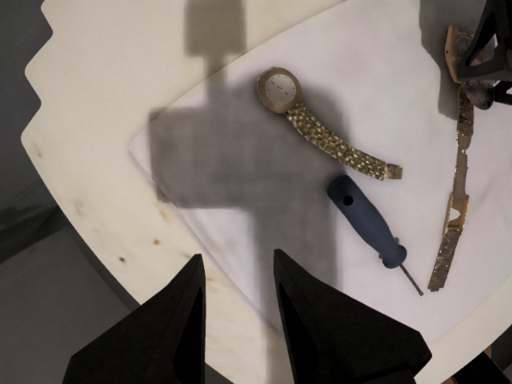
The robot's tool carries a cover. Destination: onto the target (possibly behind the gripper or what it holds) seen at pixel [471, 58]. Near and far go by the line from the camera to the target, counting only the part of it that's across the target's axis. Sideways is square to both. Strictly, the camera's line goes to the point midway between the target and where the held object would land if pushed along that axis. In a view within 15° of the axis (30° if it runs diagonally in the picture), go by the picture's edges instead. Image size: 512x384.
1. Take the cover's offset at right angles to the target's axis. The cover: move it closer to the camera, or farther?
Farther

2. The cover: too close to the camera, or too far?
Too close

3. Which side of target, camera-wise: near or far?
Near.

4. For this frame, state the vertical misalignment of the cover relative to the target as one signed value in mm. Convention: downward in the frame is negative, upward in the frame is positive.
-24.5 mm

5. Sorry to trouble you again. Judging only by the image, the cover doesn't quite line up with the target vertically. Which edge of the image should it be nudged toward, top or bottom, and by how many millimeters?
Top, 24.5 mm

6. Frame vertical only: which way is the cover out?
Toward the bottom

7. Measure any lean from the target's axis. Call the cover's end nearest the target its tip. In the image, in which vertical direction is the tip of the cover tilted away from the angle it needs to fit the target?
Down

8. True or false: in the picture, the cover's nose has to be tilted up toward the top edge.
True

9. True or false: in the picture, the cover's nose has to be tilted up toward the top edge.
True

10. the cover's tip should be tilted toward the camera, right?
no

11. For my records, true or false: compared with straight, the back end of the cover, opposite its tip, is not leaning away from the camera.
False
